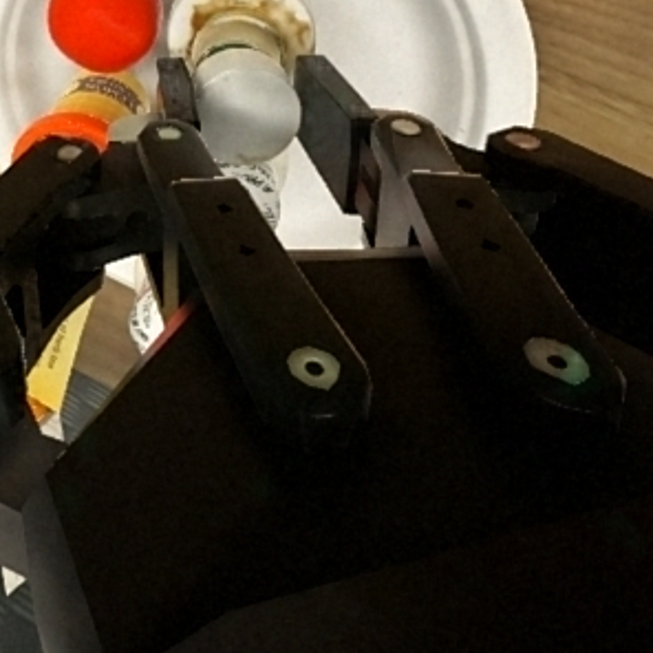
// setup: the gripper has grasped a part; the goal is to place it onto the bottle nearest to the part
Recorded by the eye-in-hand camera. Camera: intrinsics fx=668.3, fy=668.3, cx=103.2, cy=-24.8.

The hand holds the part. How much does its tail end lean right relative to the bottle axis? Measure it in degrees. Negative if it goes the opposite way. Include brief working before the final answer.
Leading end at (237, 97)
10 mm back along its center line: (245, 116)
If it were straight, that would be at (234, 119)
The difference has a component of 10.5 px right
At about 4.29 px/mm, that's 10.5 / 4.29 = 2.4 mm
Its tail end leans asin(2.4 / 10) = 14° that way, so its leading end points left
Answer: 14

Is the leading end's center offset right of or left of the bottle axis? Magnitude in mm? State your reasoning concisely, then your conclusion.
Leading end at (237, 97), bottle at (236, 76)
Gap along the axis ≈ 5.4 mm
Pushed straight on, it lands at (238, 86)
Its miss has a component of 2.8 px right
Scale that way ≈ 3.94 px/mm
Offset = 2.8 / 3.94 = 0.7 mm
Answer: 0.7 mm right

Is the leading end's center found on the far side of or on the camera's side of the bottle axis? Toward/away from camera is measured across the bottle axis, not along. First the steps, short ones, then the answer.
Leading end at (237, 97), bottle at (236, 76)
Gap along the axis ≈ 5.4 mm
Pushed straight on, it lands at (238, 86)
Its miss has a component of 9.7 px away from the camera
Scale that way ≈ 3.37 px/mm
Offset = 9.7 / 3.37 = 2.9 mm
Answer: far side

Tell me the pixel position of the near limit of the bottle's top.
(240, 39)

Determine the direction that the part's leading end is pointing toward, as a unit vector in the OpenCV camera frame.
[-0.02, -0.27, 0.96]
